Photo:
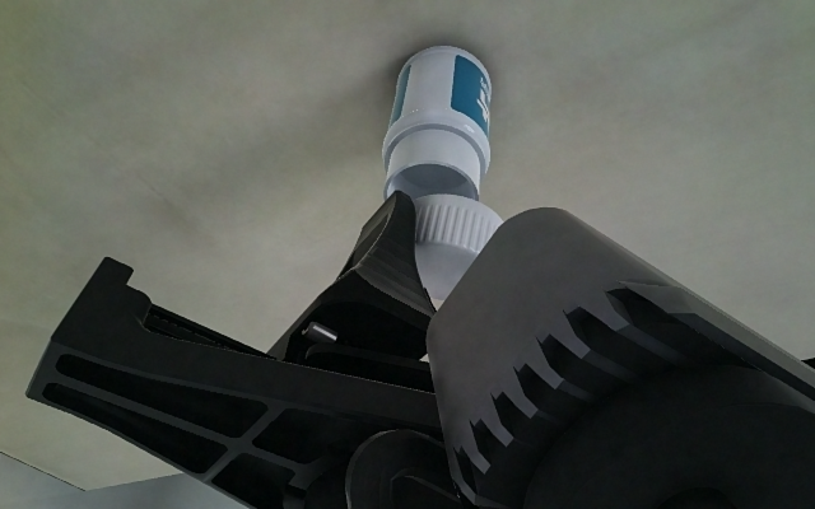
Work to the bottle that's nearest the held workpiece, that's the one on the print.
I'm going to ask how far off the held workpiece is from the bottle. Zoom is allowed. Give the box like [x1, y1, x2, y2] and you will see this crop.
[310, 110, 580, 380]
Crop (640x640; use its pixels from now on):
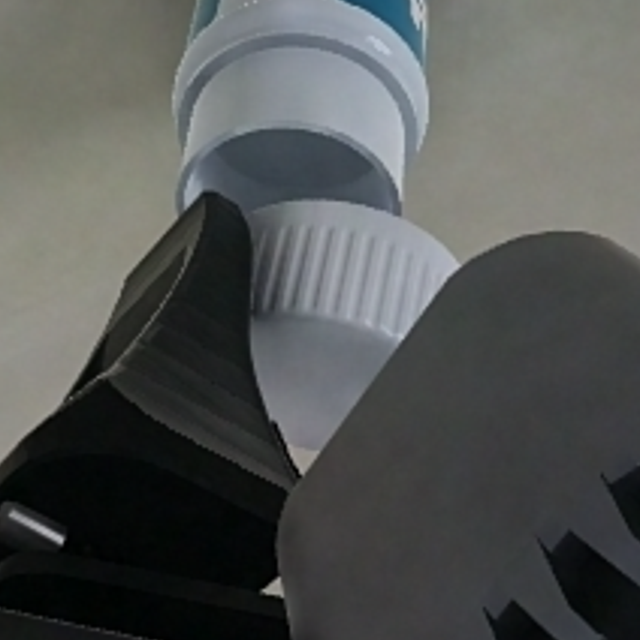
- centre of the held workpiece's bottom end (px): (338, 281)
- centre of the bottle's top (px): (287, 211)
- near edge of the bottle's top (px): (294, 120)
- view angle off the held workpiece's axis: 55°
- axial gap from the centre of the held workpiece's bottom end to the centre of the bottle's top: 4 mm
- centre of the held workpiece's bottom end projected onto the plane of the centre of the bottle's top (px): (340, 260)
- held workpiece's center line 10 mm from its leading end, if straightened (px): (334, 333)
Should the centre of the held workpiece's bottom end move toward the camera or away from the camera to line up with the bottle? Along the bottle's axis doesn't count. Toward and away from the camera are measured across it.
toward
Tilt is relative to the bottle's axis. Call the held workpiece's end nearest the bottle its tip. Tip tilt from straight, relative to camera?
11° toward the camera.
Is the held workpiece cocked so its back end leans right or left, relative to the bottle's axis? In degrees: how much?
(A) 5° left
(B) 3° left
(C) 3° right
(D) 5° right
A
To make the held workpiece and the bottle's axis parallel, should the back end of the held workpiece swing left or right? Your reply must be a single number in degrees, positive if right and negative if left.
5
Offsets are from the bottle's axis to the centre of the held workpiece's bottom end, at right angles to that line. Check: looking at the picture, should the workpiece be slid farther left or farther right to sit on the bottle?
Farther left
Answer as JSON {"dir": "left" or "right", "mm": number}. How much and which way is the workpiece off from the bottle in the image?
{"dir": "right", "mm": 8}
